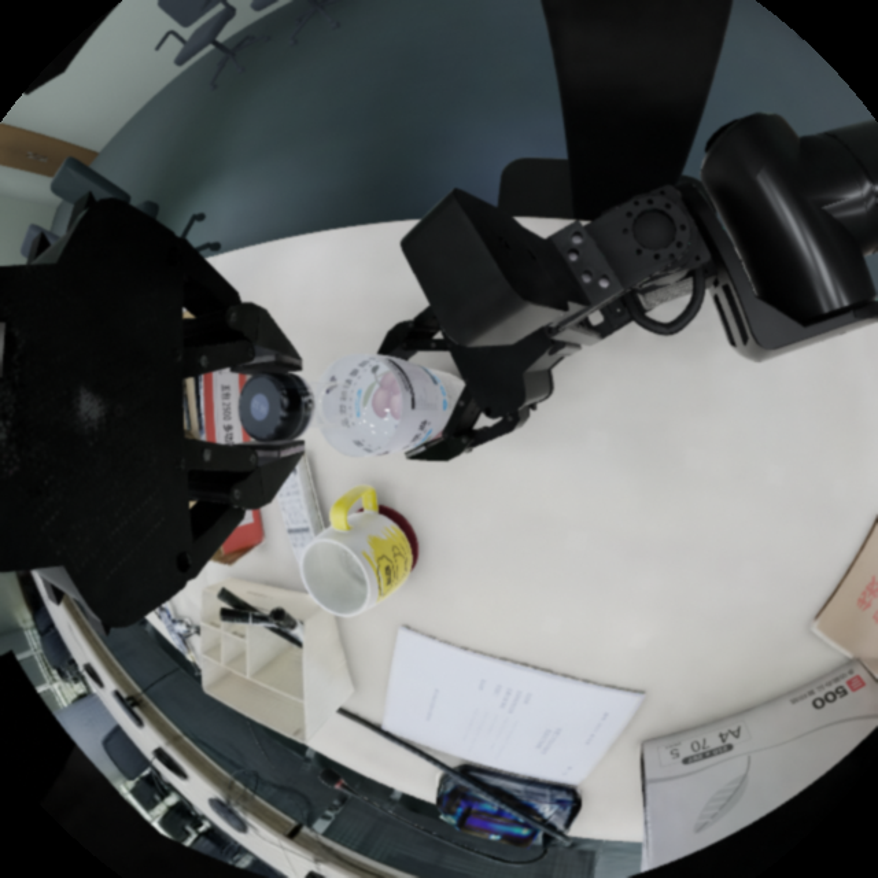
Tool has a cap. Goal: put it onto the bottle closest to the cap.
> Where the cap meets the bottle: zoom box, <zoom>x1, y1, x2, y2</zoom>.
<zoom>250, 350, 400, 500</zoom>
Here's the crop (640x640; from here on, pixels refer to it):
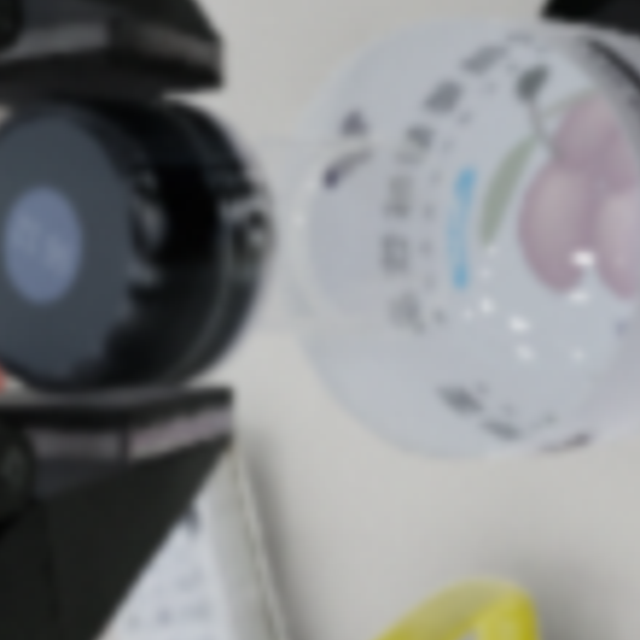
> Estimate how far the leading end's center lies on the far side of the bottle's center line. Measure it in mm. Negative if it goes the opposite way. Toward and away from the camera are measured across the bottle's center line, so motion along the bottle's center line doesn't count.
-2
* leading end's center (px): (166, 242)
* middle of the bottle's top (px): (283, 234)
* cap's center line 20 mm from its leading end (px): (43, 244)
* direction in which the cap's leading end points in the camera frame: [0.29, -0.08, 0.95]
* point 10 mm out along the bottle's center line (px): (231, 234)
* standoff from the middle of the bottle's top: 23 mm
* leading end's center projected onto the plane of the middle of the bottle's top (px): (293, 241)
